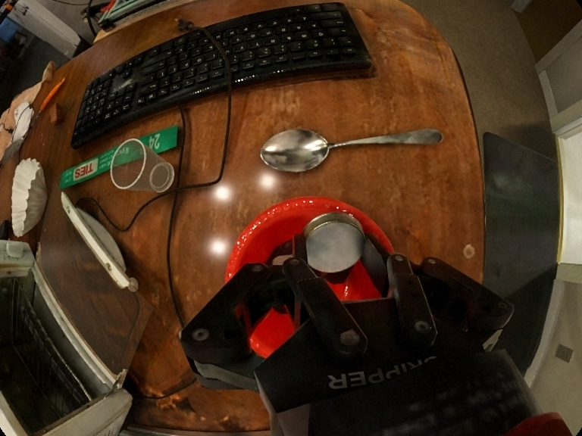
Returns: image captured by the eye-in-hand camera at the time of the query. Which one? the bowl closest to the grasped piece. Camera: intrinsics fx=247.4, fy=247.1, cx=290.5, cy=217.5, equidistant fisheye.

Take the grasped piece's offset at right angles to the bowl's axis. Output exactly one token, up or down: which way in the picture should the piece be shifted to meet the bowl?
down
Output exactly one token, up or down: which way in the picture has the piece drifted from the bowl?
up
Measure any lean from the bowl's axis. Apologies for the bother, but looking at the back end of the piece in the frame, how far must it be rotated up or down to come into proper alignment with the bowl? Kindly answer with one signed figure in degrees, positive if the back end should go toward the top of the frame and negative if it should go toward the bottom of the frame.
+34°
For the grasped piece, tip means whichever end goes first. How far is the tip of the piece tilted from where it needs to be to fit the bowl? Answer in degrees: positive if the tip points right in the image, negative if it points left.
-7°
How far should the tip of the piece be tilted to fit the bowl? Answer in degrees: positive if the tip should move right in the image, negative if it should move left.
+7°
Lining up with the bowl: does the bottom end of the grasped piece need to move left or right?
Left
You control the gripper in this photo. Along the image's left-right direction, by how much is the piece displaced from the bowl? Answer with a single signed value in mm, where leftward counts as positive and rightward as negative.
-13.9 mm
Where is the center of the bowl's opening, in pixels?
(313, 290)
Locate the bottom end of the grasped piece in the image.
(332, 239)
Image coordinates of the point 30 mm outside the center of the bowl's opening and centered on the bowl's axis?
(311, 300)
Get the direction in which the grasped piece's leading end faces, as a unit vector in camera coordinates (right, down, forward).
[-0.01, -0.49, 0.87]
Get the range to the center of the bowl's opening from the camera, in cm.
19.4 cm
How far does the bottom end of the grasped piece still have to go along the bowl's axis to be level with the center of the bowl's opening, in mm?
Hard to tell when looking along the axis: about 2 to 22 mm. A look from the side would settle it.
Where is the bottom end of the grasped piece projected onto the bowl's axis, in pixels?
(312, 295)
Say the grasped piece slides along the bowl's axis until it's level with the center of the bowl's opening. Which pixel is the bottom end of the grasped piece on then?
(331, 239)
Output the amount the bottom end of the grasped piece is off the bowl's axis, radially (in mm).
42.1
